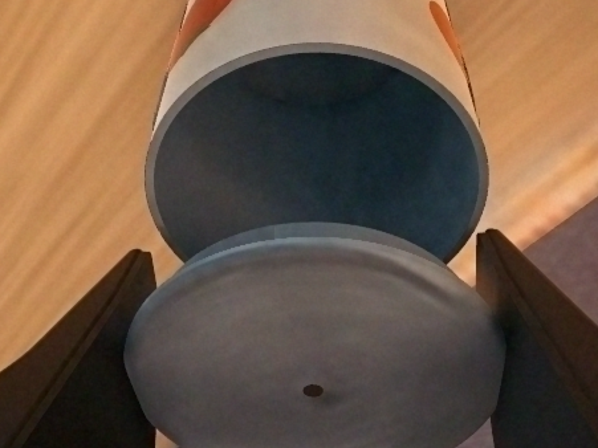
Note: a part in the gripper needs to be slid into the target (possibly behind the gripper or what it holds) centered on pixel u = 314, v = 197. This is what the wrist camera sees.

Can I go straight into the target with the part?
No. Shift the part 12.4 mm closer to the camera. Then guide it straight in.
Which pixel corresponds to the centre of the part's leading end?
(314, 340)
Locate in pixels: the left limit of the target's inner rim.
(153, 197)
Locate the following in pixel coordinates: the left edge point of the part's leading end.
(153, 339)
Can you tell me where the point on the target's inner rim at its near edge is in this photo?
(315, 50)
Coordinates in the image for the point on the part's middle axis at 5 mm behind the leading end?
(313, 372)
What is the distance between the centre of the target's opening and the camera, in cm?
9.9 cm
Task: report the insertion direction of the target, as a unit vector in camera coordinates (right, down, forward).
[0.04, -0.67, 0.74]
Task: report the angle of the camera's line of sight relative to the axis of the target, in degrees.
40°
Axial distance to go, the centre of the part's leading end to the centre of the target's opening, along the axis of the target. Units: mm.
13.8 mm
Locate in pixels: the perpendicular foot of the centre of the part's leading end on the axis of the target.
(315, 272)
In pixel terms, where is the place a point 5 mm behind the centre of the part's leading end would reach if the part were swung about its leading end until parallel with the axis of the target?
(314, 372)
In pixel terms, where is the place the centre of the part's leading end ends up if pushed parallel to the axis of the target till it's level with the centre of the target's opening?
(314, 264)
